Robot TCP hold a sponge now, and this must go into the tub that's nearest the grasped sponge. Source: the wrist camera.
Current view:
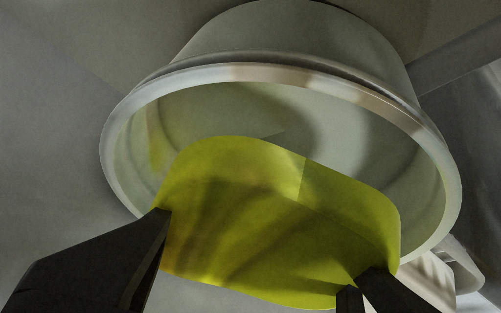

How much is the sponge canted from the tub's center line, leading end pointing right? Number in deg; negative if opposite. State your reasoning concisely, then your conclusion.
Leading end at (268, 215)
20 mm back along its center line: (260, 263)
If it were straight, that would be at (260, 263)
The difference has a component of 0.7 px left
At about 2.85 px/mm, that's 0.7 / 2.85 = 0.2 mm
Its tail end leans asin(0.2 / 20) = 1° that way, so its leading end points right
=> 1
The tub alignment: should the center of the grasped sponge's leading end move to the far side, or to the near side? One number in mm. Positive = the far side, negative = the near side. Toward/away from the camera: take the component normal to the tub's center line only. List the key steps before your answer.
Leading end at (268, 215), tub at (272, 201)
Gap along the axis ≈ 2.4 mm
Pushed straight in, it lands at (269, 209)
Its miss has a component of 8.6 px to the far side
Scale that way ≈ 1.4 px/mm
Offset = 8.6 / 1.4 = 6.1 mm
=> -6.1
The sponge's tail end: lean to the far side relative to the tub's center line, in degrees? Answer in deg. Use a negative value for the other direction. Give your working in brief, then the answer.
If it were straight, the sponge would be seen about 60° from end-on
It's seen about 58° from end-on
Its tail end leans 60 - 58 = 2° to the near side, so its leading end points to the far side
=> -2
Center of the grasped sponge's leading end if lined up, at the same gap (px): (271, 207)
